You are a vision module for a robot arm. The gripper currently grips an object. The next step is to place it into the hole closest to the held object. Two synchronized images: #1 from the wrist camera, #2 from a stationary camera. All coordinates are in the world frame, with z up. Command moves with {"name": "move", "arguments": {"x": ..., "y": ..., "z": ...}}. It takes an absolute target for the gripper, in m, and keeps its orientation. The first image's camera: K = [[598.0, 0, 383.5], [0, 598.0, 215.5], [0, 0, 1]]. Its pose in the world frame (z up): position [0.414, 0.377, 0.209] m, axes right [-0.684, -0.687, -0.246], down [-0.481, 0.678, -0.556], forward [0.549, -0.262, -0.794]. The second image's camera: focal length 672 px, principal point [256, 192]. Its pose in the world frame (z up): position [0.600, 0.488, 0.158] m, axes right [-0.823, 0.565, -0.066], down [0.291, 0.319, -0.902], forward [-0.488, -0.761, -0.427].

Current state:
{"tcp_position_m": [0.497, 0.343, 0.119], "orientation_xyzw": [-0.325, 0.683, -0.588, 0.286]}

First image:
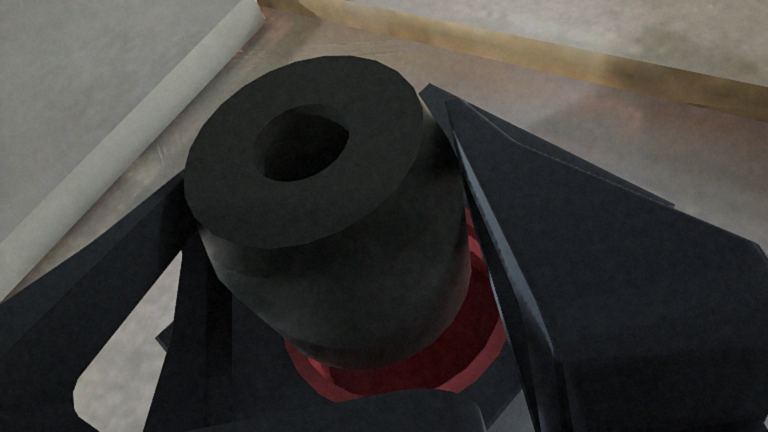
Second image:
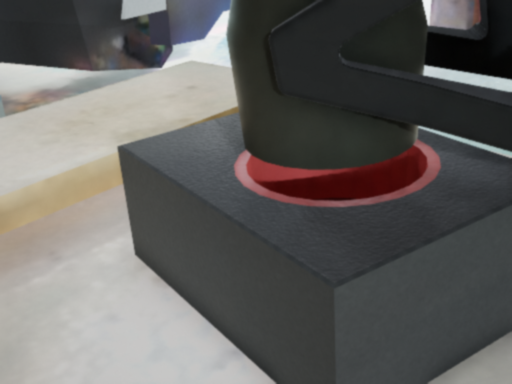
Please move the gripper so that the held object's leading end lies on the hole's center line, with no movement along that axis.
{"name": "move", "arguments": {"x": 0.493, "y": 0.341, "z": 0.119}}
